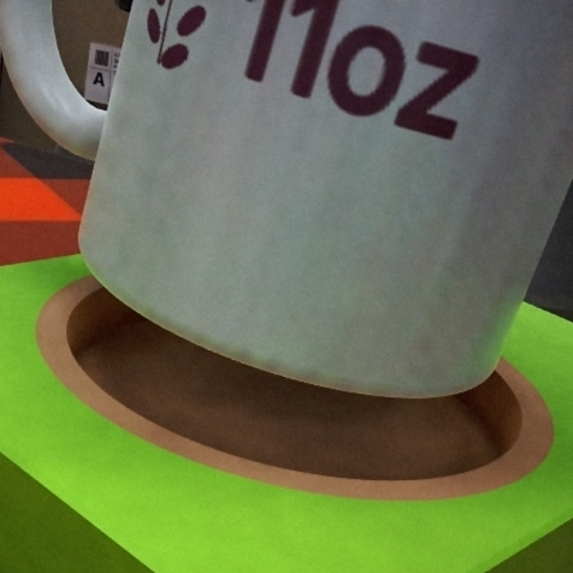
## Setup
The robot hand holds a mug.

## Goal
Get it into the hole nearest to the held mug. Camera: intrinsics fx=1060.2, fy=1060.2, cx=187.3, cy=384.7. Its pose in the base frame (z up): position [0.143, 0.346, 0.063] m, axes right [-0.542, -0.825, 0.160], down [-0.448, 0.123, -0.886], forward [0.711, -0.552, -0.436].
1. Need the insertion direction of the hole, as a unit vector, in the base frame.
[0.00, 0.00, -1.00]

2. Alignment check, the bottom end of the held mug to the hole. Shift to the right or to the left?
right

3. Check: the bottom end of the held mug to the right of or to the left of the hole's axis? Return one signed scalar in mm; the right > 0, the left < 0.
-4.2

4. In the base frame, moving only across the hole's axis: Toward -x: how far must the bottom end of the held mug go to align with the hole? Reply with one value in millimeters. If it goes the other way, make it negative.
+11.1

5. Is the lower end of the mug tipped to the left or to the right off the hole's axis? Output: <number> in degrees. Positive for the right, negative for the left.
-5

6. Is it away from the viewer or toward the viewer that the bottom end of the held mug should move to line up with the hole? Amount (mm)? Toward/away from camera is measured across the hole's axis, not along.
toward, 11.3 mm

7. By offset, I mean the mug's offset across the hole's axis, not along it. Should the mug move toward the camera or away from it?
toward

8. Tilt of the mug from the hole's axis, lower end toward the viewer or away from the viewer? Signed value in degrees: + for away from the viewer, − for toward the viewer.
-3

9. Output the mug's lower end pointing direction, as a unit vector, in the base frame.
[0.03, 0.10, -0.99]
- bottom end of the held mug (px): (282, 302)
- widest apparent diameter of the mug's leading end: 424 px
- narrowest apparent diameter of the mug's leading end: 129 px
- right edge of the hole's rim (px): (522, 407)
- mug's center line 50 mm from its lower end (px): (366, 42)
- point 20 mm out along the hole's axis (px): (315, 256)
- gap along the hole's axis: 6.1 mm
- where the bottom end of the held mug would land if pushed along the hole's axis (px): (276, 330)
